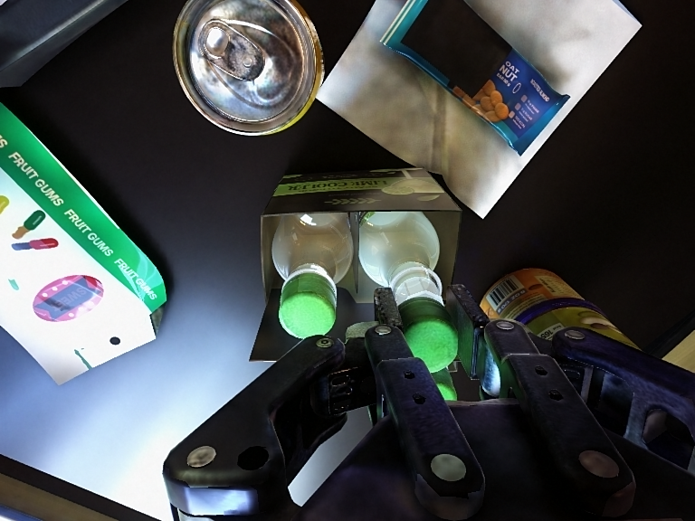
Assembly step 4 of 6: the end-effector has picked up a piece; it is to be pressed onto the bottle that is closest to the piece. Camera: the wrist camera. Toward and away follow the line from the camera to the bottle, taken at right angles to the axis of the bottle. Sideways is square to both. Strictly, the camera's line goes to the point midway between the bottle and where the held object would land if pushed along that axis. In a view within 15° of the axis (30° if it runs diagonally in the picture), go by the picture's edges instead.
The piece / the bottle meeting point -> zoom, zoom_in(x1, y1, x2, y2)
zoom_in(370, 260, 470, 360)
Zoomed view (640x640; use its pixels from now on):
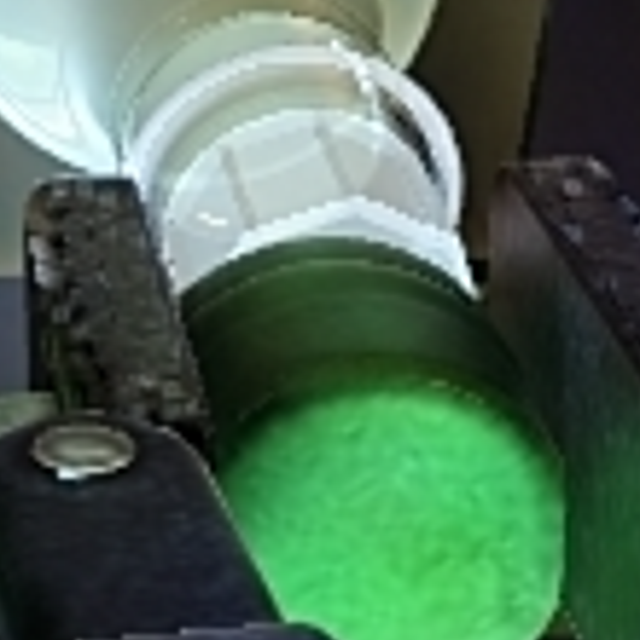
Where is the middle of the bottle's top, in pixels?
(337, 325)
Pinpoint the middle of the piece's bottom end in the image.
(317, 416)
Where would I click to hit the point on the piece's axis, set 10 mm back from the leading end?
(345, 490)
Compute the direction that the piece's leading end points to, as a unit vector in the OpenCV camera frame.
[-0.01, -0.31, 0.95]
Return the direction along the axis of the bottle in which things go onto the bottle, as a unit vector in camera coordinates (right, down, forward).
[-0.04, -0.42, 0.91]
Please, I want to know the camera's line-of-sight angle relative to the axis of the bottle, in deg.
34
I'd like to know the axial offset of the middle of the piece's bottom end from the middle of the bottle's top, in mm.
13
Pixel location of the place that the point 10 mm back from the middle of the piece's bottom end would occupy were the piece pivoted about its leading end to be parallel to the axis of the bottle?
(349, 506)
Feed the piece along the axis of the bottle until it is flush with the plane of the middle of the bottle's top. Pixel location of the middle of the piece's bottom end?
(279, 311)
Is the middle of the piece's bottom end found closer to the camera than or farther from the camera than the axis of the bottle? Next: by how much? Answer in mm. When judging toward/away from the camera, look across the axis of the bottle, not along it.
3 mm closer
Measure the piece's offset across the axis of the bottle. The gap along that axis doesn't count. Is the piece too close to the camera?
Yes.
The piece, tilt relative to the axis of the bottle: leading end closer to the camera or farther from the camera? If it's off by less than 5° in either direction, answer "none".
farther
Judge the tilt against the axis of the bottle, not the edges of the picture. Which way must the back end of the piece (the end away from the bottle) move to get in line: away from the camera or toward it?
Away from the camera
